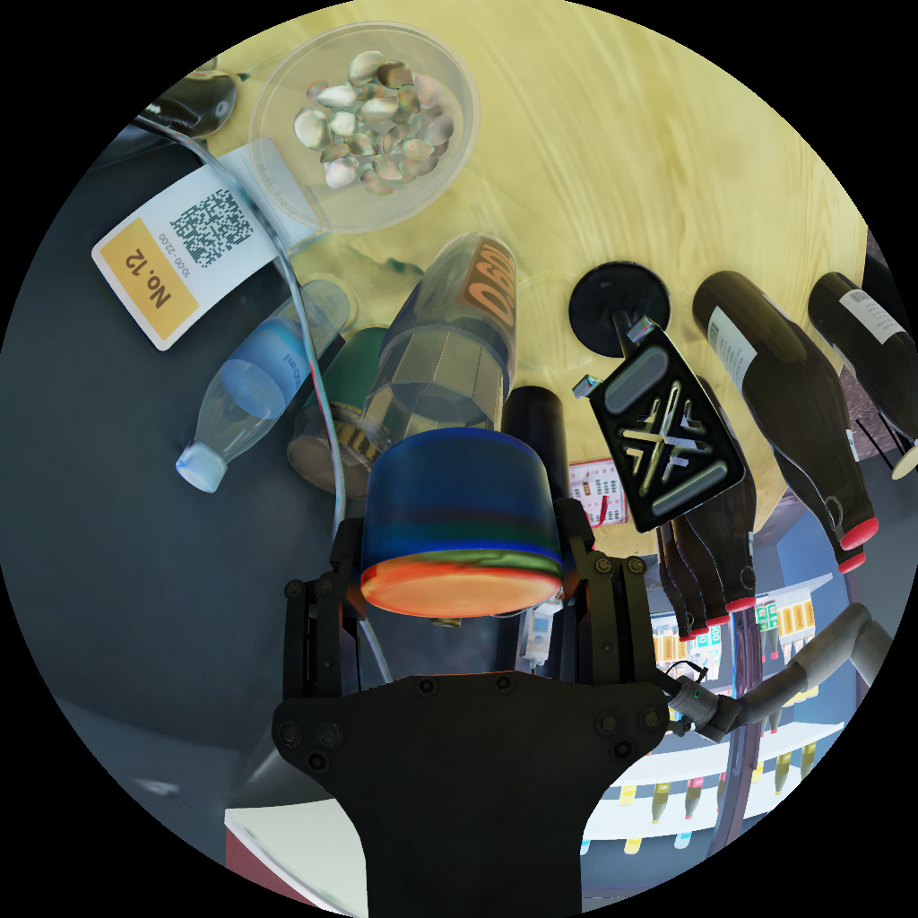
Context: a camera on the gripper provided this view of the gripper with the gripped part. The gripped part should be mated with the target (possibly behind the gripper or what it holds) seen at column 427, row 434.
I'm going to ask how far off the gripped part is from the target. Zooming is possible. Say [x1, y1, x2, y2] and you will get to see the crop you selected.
[280, 340, 620, 680]
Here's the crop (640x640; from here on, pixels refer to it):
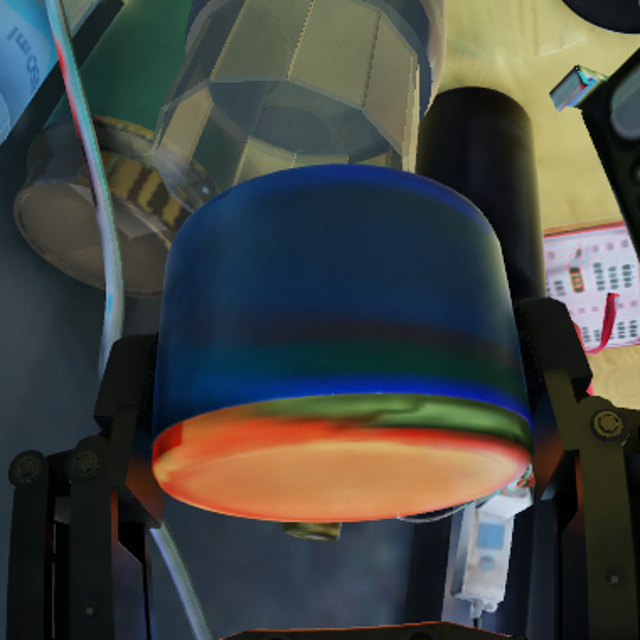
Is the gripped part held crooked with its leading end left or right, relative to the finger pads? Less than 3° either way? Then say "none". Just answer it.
none
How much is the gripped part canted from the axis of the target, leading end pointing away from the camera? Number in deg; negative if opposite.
3
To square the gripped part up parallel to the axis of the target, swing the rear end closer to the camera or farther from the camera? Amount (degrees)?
Farther, 3°
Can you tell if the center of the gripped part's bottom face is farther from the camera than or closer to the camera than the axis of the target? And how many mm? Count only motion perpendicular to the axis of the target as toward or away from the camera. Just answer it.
Farther, 0.1 mm
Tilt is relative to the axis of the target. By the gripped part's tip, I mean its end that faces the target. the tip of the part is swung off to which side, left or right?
left
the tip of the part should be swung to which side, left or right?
right
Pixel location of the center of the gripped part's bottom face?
x=334, y=277
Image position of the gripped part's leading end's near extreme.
x=368, y=162
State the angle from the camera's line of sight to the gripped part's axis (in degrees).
57°
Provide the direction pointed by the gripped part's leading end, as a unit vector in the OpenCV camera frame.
[-0.04, -0.79, 0.62]
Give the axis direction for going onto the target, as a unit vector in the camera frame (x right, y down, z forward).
[0.15, -0.79, 0.59]
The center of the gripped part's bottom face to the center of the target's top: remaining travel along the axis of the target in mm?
20.6 mm
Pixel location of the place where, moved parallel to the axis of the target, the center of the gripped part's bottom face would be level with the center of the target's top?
x=348, y=194
